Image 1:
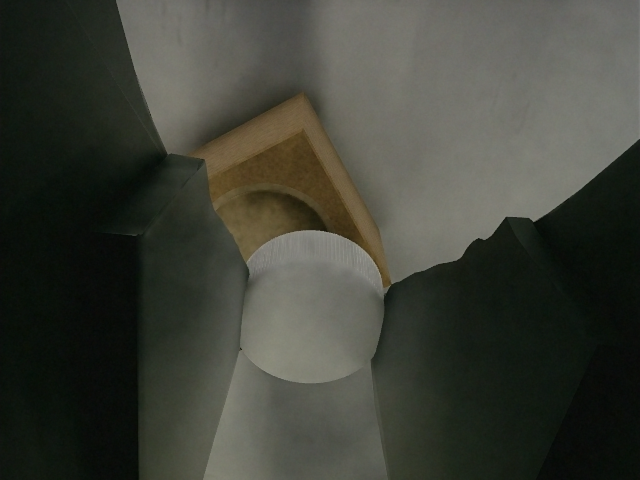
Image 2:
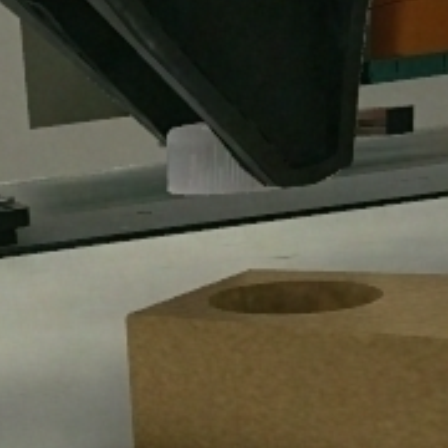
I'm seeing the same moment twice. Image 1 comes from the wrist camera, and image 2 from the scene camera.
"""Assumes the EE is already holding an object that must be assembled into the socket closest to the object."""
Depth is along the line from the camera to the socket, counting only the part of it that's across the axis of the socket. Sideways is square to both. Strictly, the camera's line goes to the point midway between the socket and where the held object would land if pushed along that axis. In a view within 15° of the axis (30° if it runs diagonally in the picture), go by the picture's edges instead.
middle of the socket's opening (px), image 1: (267, 247)
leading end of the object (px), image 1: (310, 292)
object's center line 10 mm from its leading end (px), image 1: (310, 324)
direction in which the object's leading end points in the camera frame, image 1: [0.00, -0.50, 0.87]
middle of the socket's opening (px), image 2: (291, 296)
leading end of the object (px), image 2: (248, 183)
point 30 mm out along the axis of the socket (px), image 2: (289, 123)
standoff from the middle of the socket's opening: 20.1 mm
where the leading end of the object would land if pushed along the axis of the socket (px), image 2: (250, 290)
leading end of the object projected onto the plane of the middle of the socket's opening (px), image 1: (310, 241)
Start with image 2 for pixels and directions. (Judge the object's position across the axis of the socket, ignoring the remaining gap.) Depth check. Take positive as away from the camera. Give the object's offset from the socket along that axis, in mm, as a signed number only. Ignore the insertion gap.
+7.3
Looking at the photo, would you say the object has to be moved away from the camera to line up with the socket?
No
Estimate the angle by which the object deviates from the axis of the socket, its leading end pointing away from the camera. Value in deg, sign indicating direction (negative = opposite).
1.0
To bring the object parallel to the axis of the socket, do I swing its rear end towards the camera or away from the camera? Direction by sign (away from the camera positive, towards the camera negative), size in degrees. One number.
1.0
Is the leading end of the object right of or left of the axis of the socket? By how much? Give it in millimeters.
6.9 mm left
